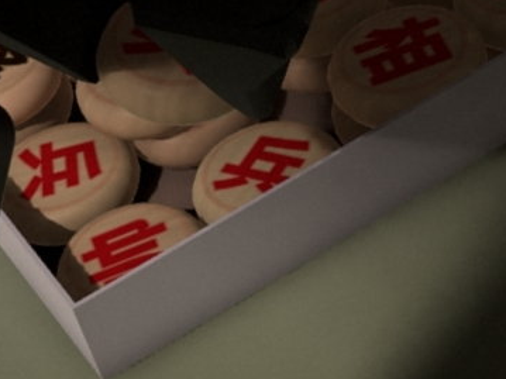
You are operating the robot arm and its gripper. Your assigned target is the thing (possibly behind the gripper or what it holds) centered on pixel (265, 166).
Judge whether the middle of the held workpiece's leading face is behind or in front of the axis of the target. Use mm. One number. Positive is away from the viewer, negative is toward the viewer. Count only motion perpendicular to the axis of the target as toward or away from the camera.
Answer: -12.2
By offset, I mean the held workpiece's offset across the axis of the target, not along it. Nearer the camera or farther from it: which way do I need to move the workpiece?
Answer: Farther from it.
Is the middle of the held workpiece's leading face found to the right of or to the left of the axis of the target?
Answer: left
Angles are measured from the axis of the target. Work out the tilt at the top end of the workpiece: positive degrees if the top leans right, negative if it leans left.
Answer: +11°
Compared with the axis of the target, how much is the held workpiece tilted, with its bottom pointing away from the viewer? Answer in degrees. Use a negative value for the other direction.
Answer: 6
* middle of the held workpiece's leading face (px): (185, 73)
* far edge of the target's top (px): (249, 121)
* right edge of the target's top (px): (336, 142)
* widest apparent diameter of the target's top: 149 px
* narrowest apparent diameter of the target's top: 97 px
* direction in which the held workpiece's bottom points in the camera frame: [0.08, 0.70, 0.71]
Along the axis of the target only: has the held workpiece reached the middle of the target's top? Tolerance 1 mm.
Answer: no
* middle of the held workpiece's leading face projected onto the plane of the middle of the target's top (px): (239, 227)
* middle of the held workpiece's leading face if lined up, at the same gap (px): (214, 13)
